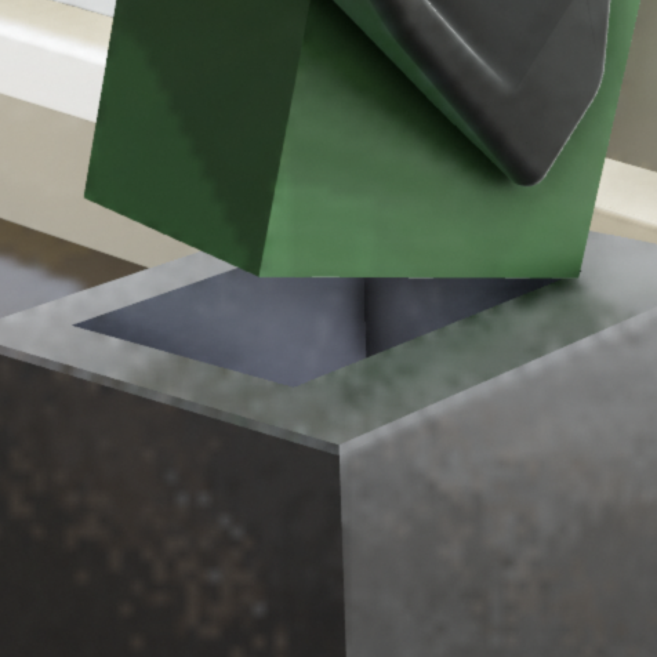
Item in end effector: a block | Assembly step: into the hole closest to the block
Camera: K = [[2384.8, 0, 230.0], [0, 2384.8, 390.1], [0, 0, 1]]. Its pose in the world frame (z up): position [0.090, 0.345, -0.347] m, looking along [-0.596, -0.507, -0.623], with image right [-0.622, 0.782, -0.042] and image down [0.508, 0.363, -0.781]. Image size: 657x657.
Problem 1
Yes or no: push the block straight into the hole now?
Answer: No. Swing the block's tail end 13° left and 5° closer to the camera, pivoting on its leading end. Turn it 8° counterclockwise, as seen from its tail end. Then slide it straight in.
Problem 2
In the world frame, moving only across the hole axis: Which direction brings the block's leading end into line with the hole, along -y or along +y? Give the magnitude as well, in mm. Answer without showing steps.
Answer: 0.3 mm -y
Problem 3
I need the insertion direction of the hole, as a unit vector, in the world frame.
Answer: [0.25, 0.21, -0.95]
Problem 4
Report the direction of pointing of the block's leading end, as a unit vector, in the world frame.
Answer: [0.44, 0.08, -0.90]
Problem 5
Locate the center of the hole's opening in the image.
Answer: [331, 297]
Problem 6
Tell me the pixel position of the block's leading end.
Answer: [334, 238]
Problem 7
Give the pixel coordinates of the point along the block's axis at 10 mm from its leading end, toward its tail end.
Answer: [354, 131]
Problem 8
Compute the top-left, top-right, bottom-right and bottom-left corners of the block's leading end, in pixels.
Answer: [82, 197], [395, 207], [579, 278], [258, 277]
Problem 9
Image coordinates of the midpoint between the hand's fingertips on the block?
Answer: [449, 91]
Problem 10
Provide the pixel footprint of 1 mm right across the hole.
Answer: 10.9
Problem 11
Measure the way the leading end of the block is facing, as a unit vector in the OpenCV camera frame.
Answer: [-0.18, 0.95, 0.26]
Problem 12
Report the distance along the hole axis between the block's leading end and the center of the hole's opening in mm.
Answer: 5.6 mm
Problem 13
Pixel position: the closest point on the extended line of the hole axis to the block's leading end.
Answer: [329, 238]
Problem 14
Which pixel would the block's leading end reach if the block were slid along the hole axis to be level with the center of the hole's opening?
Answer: [336, 297]
